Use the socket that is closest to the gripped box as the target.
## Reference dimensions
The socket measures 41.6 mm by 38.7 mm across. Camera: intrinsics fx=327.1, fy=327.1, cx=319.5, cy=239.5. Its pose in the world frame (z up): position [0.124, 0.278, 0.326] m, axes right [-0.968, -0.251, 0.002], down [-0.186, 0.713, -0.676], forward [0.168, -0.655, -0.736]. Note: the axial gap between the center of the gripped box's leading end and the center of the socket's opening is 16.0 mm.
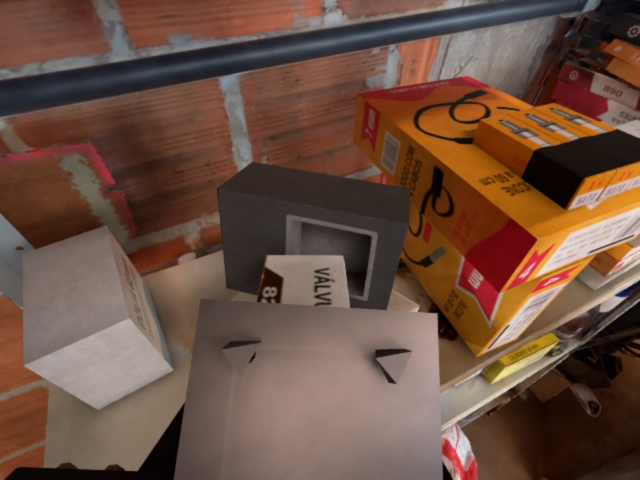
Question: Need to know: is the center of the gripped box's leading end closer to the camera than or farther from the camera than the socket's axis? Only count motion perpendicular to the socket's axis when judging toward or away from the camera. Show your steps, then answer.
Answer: Leading end at (307,283), socket at (328,259)
Gap along the axis ≈ 16.0 mm
Pushed straight in, it lands at (315,264)
Its miss has a component of 9.6 px farther from the camera
Scale that way ≈ 1.52 px/mm
Offset = 9.6 / 1.52 = 6.3 mm
So: farther
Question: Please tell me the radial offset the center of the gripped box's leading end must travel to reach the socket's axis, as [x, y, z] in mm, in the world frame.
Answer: [-6.8, -1.3, 4.6]
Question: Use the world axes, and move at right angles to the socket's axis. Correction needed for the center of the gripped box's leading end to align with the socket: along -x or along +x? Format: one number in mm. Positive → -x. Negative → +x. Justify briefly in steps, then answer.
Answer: Move right ≈ 5.4 mm, along [-0.97, 0.06, -0.24]
Move farther from the camera ≈ -6.3 mm, along [0.24, 0.26, -0.93]
x: 5.4 × -0.97 + -6.3 × 0.24 = -6.8 mm
So: +6.8
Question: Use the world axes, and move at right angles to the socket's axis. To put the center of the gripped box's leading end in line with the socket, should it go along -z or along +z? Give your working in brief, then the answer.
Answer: Move right ≈ 5.4 mm, along [-0.97, 0.06, -0.24]
Move farther from the camera ≈ -6.3 mm, along [0.24, 0.26, -0.93]
z: 5.4 × -0.24 + -6.3 × -0.93 = 4.6 mm
So: +z
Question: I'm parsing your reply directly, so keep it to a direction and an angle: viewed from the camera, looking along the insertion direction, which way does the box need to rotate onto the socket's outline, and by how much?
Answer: clockwise 5°
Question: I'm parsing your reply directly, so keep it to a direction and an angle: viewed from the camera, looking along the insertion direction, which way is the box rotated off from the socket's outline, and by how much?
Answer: counterclockwise 5°
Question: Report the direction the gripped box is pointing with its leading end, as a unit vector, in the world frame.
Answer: [0.25, -0.93, -0.27]
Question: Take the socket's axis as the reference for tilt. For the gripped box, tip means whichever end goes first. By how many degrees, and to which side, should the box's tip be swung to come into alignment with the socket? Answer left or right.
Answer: 14 degrees, right
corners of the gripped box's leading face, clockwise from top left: (265,254), (346,254), (343,309), (271,309)
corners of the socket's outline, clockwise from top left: (291,219), (375,235), (362,296), (289,280)
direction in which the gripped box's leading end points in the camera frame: [-0.01, -0.53, 0.85]
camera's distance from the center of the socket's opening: 16.9 cm
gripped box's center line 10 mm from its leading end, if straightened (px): (301,296)
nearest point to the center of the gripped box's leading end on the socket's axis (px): (321,278)
